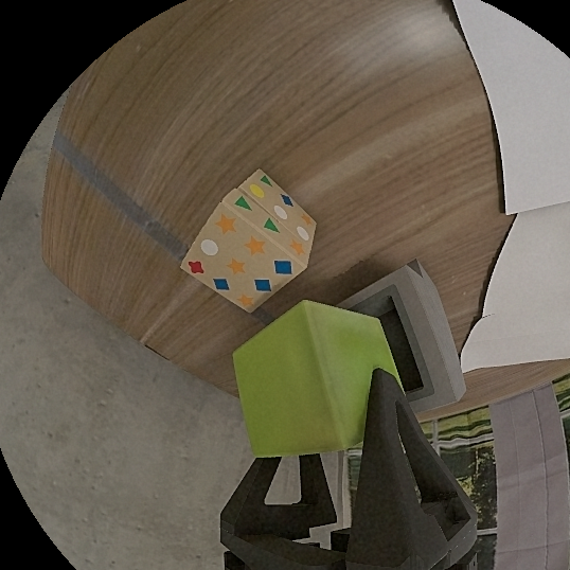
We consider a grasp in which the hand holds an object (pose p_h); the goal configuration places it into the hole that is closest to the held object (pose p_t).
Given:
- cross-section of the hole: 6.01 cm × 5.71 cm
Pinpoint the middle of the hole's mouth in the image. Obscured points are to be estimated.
(364, 357)

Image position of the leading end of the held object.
(353, 381)

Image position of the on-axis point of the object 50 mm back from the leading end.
(285, 389)

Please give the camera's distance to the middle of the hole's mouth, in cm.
15.0 cm

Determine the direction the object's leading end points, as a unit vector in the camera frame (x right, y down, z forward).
[0.62, 0.10, 0.78]

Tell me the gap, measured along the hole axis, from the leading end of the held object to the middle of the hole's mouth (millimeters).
11.6 mm

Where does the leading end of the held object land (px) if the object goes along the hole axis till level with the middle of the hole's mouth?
(363, 379)

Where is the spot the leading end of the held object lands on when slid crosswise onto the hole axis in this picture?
(353, 358)

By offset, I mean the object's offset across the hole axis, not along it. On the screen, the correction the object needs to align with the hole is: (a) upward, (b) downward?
(a) upward

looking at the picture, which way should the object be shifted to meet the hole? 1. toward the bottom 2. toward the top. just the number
2

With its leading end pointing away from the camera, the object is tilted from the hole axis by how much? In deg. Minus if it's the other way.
-0.4

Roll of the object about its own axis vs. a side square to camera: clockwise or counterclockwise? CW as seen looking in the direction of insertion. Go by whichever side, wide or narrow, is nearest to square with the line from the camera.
Counterclockwise

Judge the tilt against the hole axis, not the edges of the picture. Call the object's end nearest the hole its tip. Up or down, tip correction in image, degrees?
Up 1.8°
